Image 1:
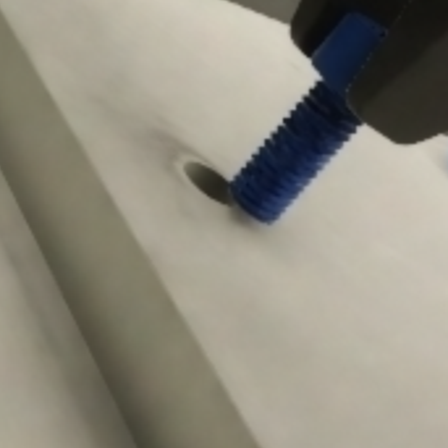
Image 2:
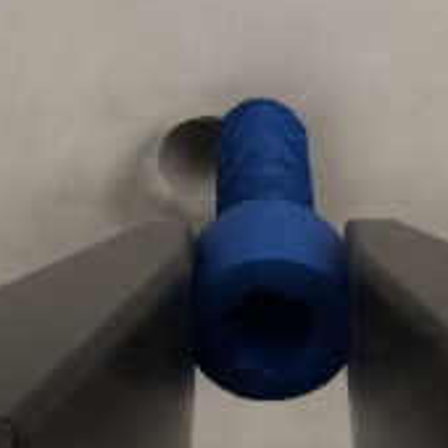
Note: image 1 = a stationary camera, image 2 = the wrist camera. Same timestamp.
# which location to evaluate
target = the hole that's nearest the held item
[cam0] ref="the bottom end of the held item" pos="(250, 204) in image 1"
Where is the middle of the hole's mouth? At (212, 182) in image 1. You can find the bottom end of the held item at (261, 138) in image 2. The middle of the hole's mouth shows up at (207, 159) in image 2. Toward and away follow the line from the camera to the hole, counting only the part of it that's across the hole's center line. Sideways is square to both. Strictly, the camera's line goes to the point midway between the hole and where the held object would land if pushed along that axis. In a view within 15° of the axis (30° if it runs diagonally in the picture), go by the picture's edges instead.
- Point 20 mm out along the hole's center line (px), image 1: (300, 68)
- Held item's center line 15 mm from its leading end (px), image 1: (323, 120)
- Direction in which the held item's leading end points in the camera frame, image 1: [-0.54, 0.75, 0.39]
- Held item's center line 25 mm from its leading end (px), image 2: (269, 307)
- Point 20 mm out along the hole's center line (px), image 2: (208, 303)
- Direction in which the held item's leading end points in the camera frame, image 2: [0.00, -0.34, 0.94]
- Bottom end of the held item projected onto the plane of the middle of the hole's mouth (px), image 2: (261, 129)
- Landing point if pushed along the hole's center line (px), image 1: (243, 212)
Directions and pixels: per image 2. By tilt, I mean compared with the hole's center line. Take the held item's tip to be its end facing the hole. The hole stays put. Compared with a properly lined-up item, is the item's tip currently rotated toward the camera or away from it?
The tip is rotated 4° away from the camera.
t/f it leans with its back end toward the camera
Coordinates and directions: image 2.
true
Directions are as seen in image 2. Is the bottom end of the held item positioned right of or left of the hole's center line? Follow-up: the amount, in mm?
Right, 5 mm
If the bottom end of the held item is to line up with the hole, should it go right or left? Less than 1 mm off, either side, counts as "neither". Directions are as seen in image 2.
Left
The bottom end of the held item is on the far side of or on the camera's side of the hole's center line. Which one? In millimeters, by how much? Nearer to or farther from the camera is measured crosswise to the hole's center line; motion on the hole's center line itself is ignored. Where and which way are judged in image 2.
Camera's side, 3 mm
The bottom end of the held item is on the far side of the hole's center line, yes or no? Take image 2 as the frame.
No
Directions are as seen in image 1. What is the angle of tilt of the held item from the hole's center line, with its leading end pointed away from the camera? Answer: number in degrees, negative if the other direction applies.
-3
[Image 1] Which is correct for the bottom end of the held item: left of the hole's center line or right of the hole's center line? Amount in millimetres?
Right, 6 mm
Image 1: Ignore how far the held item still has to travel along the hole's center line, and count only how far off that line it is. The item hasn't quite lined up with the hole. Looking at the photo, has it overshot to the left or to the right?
It has overshot to the right.
